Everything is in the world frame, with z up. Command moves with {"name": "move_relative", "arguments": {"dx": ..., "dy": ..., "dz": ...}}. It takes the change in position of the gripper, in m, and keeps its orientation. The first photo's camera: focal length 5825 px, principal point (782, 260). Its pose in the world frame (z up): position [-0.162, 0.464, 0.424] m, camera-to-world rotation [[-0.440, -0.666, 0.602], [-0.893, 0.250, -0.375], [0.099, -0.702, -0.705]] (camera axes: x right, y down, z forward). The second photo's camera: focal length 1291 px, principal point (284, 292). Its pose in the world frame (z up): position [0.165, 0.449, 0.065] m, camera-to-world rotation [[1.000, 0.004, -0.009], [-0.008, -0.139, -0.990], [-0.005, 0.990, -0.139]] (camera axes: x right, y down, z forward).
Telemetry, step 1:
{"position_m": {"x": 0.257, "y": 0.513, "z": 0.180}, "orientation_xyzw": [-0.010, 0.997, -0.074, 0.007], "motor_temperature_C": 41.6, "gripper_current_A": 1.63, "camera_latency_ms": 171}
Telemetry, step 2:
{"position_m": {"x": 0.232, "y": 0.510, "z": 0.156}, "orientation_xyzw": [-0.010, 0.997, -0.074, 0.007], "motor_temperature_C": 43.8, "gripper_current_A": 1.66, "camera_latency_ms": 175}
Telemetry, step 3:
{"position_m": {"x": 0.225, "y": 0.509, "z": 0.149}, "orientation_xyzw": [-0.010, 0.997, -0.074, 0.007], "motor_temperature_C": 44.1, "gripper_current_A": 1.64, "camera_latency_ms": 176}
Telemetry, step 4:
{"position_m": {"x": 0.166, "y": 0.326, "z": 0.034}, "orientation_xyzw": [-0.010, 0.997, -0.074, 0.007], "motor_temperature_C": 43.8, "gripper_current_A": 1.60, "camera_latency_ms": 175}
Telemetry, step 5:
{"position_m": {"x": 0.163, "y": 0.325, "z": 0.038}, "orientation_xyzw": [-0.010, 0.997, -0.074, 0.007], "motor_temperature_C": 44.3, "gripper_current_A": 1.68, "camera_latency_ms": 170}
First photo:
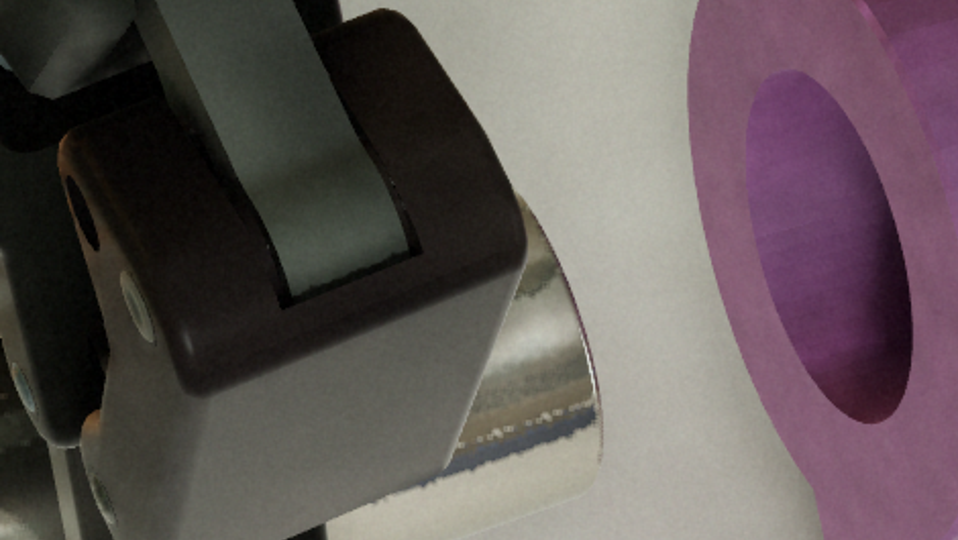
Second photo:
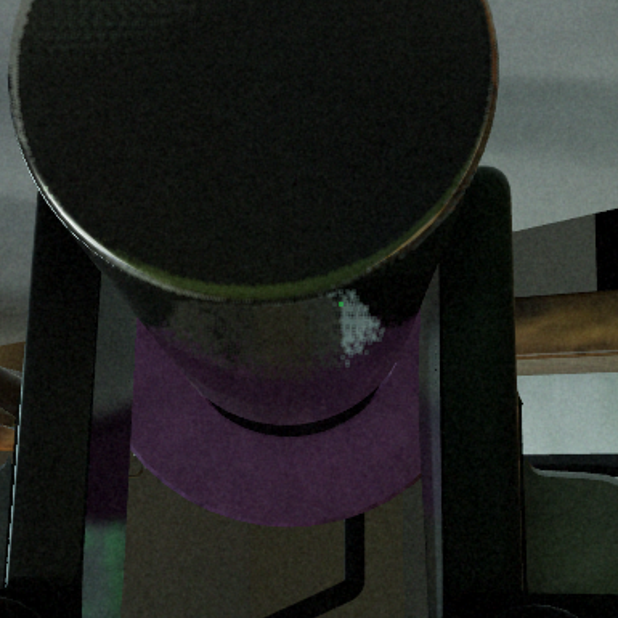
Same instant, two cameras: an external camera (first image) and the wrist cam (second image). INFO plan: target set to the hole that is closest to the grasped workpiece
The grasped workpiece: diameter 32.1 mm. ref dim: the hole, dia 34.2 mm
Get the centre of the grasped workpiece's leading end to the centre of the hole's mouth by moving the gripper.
{"name": "move_relative", "arguments": {"dx": 0.000, "dy": -0.031, "dz": -0.001}}
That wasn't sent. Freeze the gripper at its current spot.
{"name": "move_relative", "arguments": {"dx": 0.000, "dy": 0.000, "dz": 0.000}}
